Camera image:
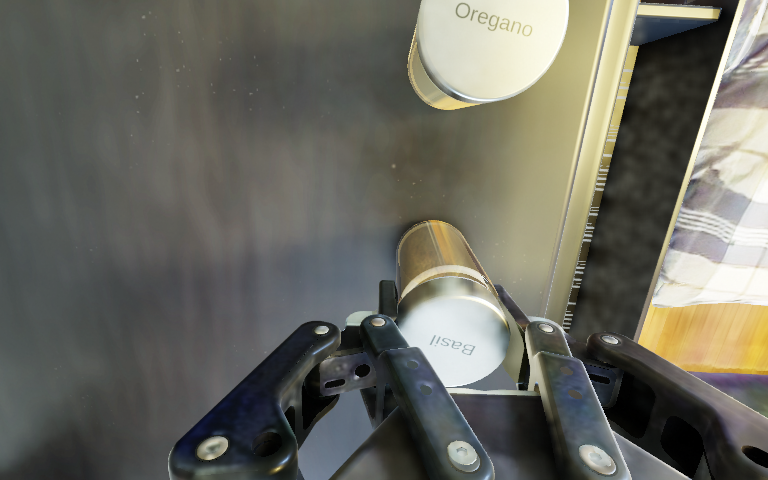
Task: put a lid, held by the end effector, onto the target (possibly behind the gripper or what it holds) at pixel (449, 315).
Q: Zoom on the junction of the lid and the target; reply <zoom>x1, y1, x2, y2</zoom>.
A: <zoom>360, 210, 550, 400</zoom>
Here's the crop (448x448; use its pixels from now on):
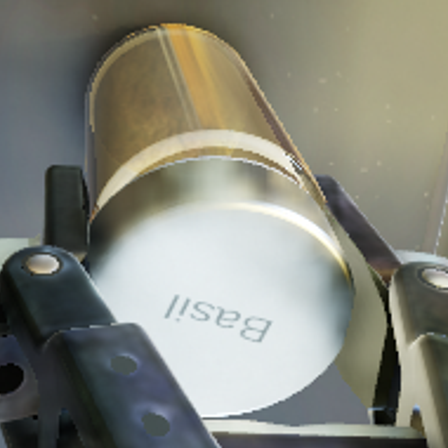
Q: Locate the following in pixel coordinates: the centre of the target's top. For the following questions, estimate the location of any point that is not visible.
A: [210, 248]
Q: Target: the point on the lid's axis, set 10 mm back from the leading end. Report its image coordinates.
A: [214, 302]
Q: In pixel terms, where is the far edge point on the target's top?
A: [237, 346]
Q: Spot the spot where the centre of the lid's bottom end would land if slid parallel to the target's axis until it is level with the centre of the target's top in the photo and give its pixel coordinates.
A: [201, 251]
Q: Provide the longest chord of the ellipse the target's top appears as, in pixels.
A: 240 px
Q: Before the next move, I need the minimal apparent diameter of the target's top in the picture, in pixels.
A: 209 px
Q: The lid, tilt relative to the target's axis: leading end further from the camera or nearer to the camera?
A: nearer
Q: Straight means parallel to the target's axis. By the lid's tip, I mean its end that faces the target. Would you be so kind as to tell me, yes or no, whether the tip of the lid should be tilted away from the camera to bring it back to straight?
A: Yes
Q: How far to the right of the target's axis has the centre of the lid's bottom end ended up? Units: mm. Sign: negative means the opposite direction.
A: -1.8
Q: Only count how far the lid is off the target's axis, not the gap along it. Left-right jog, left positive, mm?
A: -1.8 mm
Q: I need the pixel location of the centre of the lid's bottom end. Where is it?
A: [204, 264]
